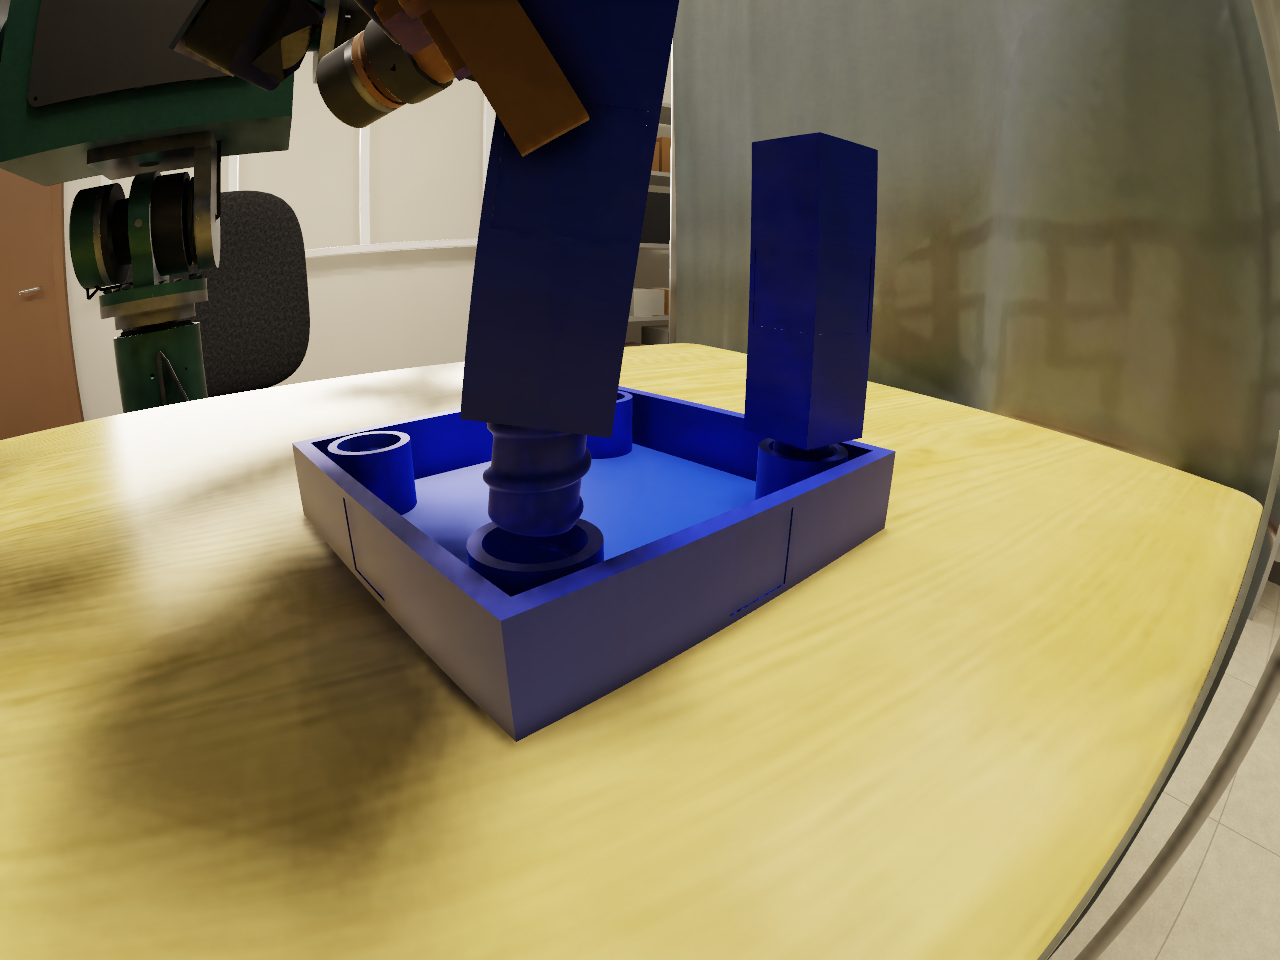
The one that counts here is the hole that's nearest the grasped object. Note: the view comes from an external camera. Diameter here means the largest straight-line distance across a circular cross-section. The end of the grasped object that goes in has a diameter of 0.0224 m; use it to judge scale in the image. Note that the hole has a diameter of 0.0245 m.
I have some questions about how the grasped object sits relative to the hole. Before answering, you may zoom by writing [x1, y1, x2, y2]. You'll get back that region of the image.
[220, 50, 840, 670]
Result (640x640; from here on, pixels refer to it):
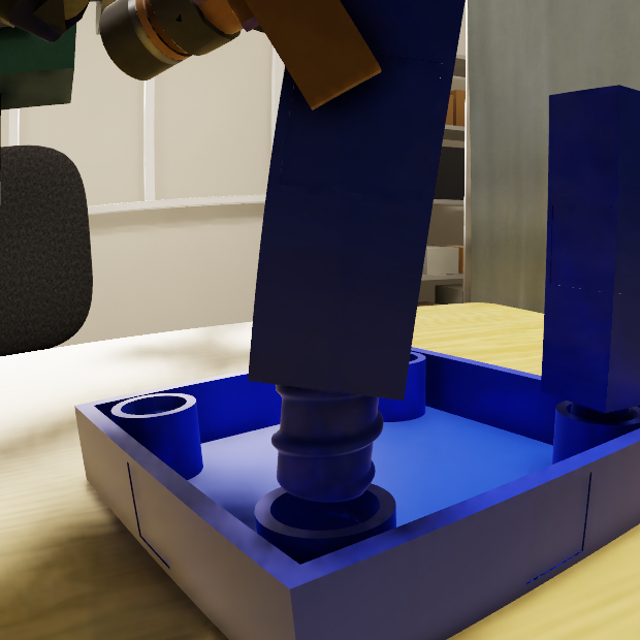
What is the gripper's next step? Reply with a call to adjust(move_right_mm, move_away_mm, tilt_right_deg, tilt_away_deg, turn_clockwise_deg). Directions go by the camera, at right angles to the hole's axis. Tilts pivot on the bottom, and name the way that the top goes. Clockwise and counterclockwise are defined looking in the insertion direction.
adjust(0.3, 0.4, -8, 1, 0)
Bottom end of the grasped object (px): (322, 483)
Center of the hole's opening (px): (325, 505)
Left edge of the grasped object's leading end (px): (275, 480)
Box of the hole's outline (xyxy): [269, 483, 380, 530]
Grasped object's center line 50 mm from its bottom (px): (348, 251)
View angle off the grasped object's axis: 66°
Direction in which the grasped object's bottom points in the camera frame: [-0.15, 0.93, 0.33]
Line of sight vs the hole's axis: 65°
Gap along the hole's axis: 5.4 mm
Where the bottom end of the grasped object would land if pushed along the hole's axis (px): (323, 506)
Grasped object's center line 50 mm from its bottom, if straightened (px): (313, 249)
